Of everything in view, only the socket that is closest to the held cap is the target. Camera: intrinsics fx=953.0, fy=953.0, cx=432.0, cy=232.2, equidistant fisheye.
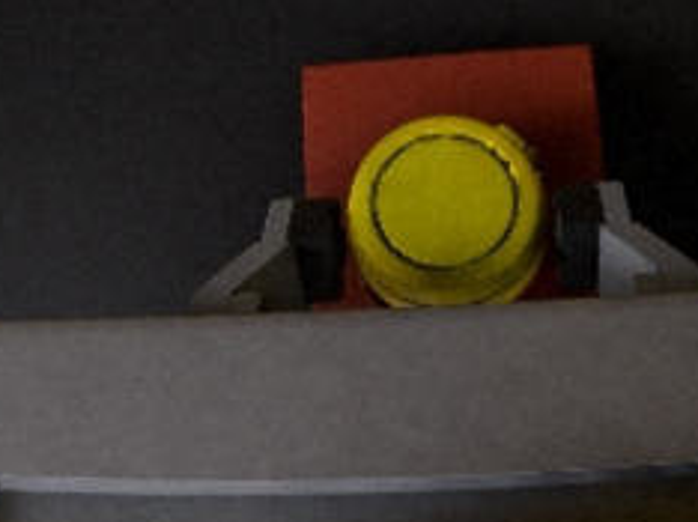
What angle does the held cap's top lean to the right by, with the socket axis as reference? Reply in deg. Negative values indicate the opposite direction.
-0.8

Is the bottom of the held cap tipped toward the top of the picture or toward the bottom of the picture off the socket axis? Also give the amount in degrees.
down, 11.3°

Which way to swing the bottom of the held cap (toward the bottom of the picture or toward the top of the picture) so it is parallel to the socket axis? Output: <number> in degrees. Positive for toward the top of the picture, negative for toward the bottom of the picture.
11.3

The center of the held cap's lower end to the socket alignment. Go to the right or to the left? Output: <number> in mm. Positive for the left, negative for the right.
2.1

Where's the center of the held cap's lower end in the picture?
(452, 225)

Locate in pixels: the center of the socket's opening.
(445, 233)

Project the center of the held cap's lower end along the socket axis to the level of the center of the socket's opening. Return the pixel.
(454, 233)

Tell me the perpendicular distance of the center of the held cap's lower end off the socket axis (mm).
2.1 mm
